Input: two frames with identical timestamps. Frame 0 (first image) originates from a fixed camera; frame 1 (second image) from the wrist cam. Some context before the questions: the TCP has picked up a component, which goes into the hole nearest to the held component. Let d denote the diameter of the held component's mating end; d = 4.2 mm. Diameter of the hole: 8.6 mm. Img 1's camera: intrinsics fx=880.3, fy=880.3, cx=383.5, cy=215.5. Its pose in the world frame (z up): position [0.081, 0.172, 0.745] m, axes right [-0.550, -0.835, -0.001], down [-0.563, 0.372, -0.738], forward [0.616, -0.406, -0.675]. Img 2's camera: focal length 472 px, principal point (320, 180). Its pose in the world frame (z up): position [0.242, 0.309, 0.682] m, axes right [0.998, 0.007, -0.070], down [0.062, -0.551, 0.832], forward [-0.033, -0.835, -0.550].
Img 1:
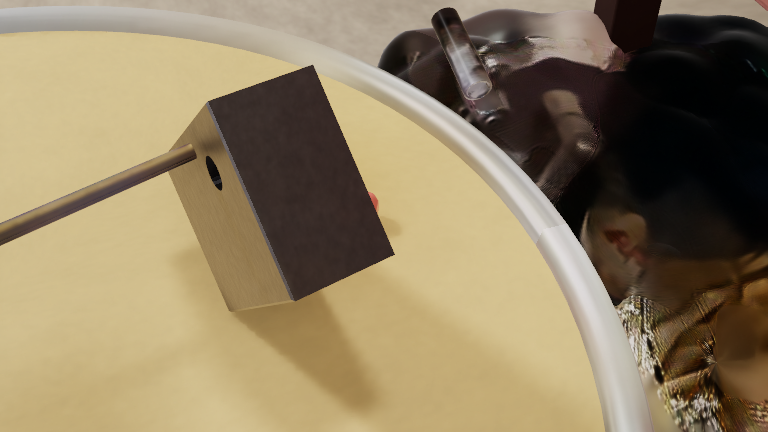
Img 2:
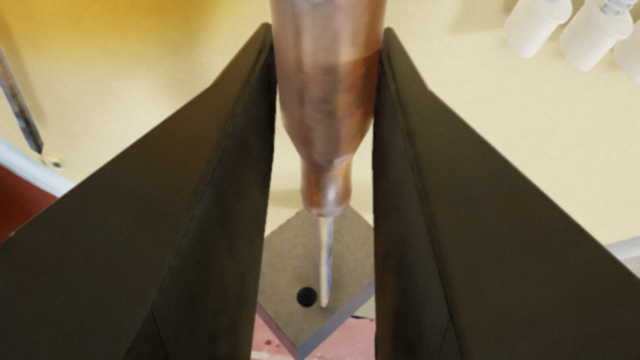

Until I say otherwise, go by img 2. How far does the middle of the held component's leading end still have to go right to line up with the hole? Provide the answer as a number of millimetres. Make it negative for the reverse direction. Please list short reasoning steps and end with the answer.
Leading end at (324, 302), hole at (306, 296)
Gap along the axis ≈ 1.5 mm
Pushed straight in, it lands at (324, 303)
Its miss has a component of 17.7 px right
Scale that way ≈ 2.42 px/mm
Offset = 17.7 / 2.42 = 7.3 mm
Answer: -7.3
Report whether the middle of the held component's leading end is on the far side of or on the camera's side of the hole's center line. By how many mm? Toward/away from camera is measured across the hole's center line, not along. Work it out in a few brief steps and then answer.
Img 2: leading end at (324, 302), hole at (306, 296)
Img 1: leading end at (192, 150), hole at (214, 173)
Let g be the gap along the axis, d the offset away from img 2's camera, and s the offset to the right in img 2
s ≈ 7.3 mm
In img 2 it looks -2.6 mm out along the axis: 0.33 g + 0.94 d - 0.05 s = -2.6
In img 1 it looks 2.6 mm out along the axis: 0.97 g + 0.15 d + 0.21 s = 2.6
Solving: g = 1.6 mm, d = -2.9 mm
Answer: 2.9 mm to the camera's side
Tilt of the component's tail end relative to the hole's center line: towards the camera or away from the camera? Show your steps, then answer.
If it were straight, the component would be seen about 19° from end-on
It's seen about 22° from end-on
Its tail end leans 22 - 19 = 3° away from the camera, so its leading end points towards the camera
Answer: Away
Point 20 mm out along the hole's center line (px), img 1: (131, 204)
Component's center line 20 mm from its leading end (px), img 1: (112, 185)
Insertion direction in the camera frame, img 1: [0.83, -0.37, 0.41]
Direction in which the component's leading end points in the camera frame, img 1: [0.83, -0.42, 0.37]
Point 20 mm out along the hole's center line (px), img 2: (306, 278)
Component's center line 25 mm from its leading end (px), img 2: (325, 275)
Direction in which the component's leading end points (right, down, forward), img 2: [0.00, 0.60, 0.80]
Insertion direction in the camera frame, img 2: [-0.01, 0.55, 0.83]
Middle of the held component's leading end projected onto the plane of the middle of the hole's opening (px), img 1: (198, 148)
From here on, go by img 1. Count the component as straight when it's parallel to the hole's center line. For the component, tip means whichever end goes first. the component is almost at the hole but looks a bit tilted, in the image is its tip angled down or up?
its tip is angled up.
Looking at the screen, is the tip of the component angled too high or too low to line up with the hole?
Too high
